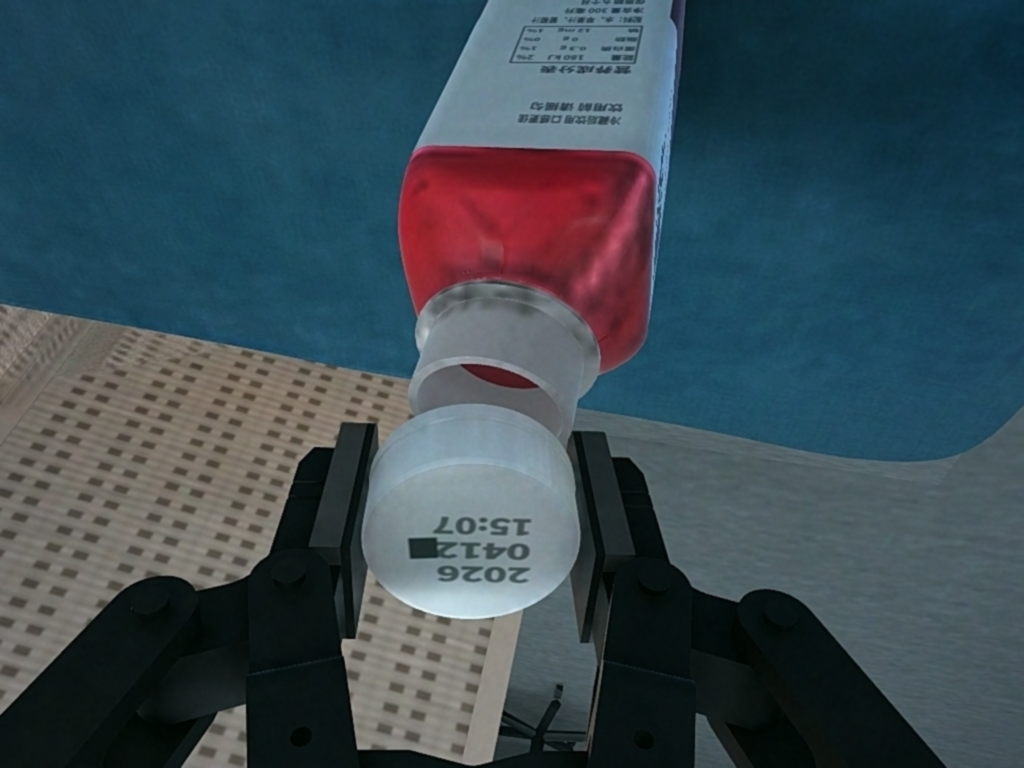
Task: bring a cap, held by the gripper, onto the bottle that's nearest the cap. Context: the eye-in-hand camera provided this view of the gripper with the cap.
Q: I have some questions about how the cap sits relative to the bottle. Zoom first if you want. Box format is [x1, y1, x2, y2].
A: [330, 210, 710, 590]
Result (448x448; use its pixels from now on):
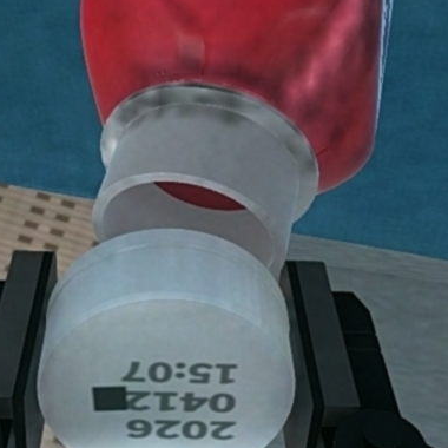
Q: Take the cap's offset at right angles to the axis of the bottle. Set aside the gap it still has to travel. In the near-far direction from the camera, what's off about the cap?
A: It's too far from the camera.
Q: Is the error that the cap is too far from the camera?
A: Yes
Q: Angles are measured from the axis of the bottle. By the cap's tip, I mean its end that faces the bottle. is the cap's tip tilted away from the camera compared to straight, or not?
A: yes
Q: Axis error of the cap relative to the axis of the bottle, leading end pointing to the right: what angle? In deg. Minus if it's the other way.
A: -9.7
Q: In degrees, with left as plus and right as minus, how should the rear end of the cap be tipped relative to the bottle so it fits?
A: +9.7°
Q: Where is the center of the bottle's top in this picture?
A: (187, 240)
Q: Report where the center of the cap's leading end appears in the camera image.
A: (167, 326)
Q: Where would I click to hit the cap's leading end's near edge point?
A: (187, 228)
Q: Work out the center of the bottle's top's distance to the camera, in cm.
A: 15.5 cm
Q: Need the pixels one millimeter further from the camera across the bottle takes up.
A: 3.4
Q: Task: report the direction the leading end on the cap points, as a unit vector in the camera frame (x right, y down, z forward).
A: [-0.04, -0.55, 0.84]
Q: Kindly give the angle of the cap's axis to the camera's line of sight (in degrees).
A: 40.7°
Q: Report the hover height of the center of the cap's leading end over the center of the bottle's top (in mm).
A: 13.0 mm
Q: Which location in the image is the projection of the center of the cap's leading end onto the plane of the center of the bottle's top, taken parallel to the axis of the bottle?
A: (184, 264)
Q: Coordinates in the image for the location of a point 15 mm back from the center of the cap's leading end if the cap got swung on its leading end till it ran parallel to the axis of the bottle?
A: (145, 406)
